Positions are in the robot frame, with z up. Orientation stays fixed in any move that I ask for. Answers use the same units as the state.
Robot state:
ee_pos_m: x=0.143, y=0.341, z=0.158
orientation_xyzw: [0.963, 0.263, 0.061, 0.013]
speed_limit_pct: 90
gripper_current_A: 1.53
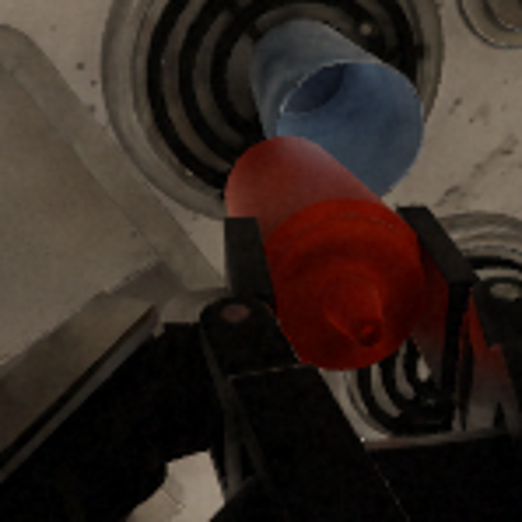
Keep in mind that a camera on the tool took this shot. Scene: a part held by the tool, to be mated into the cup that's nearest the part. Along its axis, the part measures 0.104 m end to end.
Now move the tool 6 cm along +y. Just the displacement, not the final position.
x=0.000, y=0.060, z=0.000
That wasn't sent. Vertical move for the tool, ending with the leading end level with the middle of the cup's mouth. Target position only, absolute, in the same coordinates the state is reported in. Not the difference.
x=0.143, y=0.341, z=0.144
